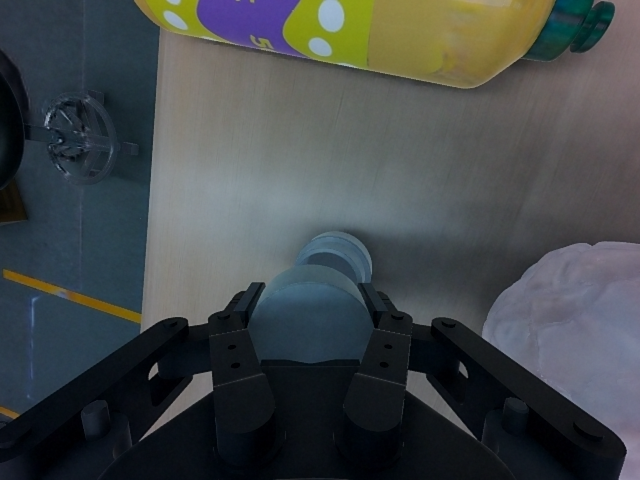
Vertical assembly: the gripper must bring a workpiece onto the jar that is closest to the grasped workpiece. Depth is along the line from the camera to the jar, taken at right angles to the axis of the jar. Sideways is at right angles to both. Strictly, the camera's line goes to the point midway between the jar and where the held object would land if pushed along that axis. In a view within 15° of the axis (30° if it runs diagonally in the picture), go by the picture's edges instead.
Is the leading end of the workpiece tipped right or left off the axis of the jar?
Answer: left

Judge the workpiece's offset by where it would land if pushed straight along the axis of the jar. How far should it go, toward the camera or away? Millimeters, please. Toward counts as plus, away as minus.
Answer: +5.2 mm

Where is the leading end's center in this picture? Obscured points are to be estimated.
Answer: (311, 316)

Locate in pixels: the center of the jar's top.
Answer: (325, 283)

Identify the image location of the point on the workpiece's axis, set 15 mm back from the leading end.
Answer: (311, 333)

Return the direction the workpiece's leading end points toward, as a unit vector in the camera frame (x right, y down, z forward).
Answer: [-0.02, -0.21, 0.98]

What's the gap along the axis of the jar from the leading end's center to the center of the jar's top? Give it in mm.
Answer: 32.3 mm

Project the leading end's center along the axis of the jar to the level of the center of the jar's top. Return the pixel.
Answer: (324, 292)

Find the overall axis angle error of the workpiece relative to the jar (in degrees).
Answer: 14
